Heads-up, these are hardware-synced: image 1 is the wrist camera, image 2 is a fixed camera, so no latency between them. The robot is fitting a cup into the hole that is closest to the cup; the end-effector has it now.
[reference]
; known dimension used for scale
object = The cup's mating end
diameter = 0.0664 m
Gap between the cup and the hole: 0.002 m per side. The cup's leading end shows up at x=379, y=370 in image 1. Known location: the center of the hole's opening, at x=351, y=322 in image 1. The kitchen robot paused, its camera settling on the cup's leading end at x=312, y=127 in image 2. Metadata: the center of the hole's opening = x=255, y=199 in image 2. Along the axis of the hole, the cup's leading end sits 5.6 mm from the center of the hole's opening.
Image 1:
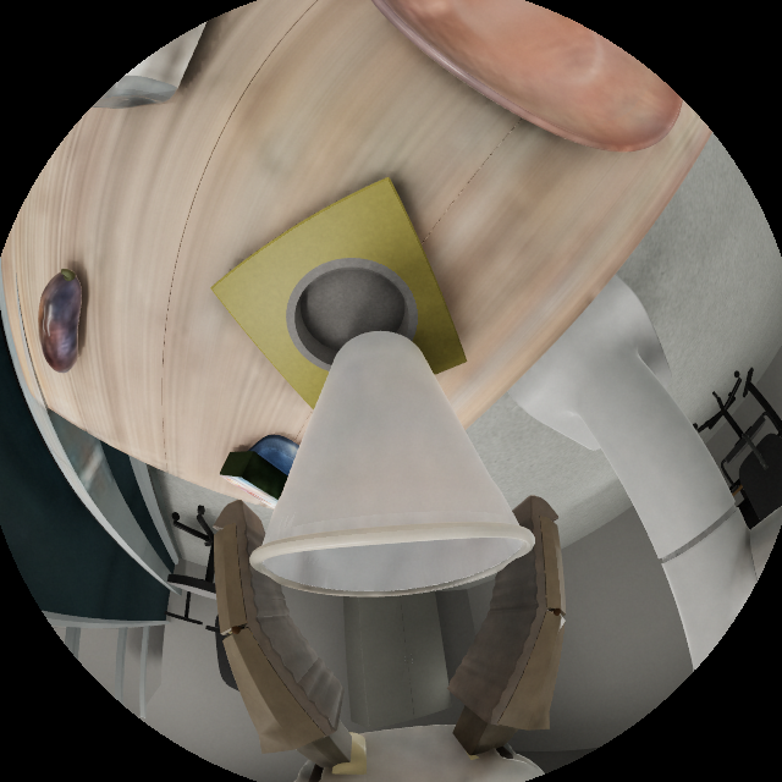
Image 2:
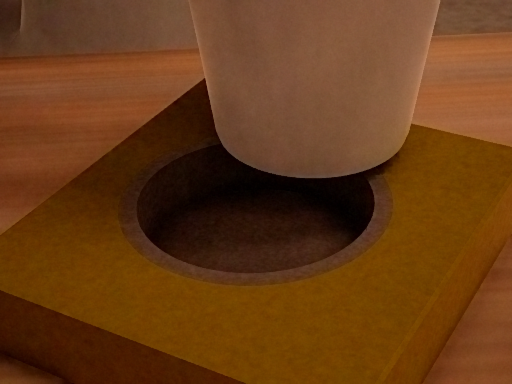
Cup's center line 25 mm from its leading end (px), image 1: x=381, y=396
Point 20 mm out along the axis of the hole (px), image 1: x=350, y=339
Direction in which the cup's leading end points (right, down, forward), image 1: [-0.08, -0.67, 0.74]
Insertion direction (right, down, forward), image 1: [-0.09, -0.66, 0.75]
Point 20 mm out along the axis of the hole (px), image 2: x=253, y=141
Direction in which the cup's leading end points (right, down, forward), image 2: [0.02, 0.83, 0.55]
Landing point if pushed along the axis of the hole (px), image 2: x=312, y=142
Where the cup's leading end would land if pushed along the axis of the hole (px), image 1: x=378, y=365
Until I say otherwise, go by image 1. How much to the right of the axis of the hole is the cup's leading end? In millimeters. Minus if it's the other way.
16.6
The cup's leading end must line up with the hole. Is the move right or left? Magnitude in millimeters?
16.6 mm left
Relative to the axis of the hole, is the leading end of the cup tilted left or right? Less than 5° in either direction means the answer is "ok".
ok
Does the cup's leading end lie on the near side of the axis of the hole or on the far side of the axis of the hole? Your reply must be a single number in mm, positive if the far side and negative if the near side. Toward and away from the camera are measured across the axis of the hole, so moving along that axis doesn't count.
33.3
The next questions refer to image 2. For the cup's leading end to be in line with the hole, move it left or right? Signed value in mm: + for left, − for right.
17.8
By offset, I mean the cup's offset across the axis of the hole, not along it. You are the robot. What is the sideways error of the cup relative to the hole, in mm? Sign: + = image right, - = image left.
+17.8 mm
